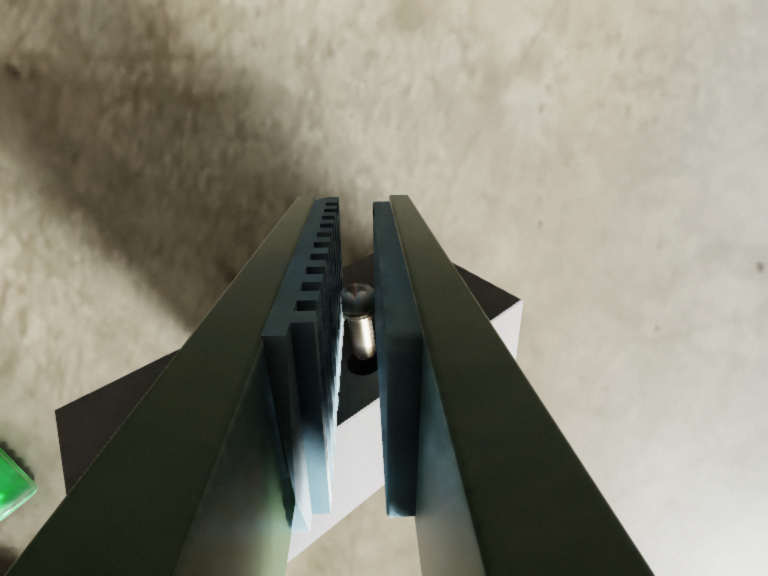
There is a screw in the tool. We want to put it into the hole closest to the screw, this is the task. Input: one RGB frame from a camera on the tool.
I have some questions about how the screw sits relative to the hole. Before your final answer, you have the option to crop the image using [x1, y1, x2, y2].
[290, 260, 420, 390]
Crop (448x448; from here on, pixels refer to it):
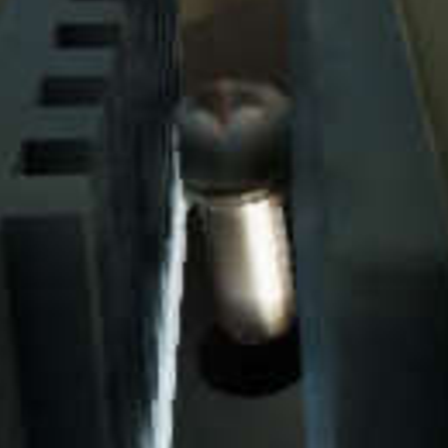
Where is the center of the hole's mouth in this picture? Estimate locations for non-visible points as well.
[255, 351]
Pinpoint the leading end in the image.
[258, 318]
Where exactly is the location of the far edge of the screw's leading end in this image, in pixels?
[254, 292]
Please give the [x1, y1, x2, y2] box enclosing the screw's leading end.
[220, 291, 297, 346]
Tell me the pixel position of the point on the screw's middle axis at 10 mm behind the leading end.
[238, 191]
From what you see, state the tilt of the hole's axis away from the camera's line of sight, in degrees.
44
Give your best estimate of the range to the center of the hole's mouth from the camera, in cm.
8.7 cm
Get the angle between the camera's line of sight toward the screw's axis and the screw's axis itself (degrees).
46
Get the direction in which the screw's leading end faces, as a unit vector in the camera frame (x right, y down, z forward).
[0.09, 0.80, 0.59]
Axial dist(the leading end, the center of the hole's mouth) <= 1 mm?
yes
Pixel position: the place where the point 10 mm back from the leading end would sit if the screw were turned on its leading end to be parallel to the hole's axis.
[236, 193]
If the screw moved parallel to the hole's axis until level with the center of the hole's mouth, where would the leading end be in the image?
[260, 326]
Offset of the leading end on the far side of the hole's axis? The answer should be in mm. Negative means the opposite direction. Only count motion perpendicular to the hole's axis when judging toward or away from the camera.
2.0
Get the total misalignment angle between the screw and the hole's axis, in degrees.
1
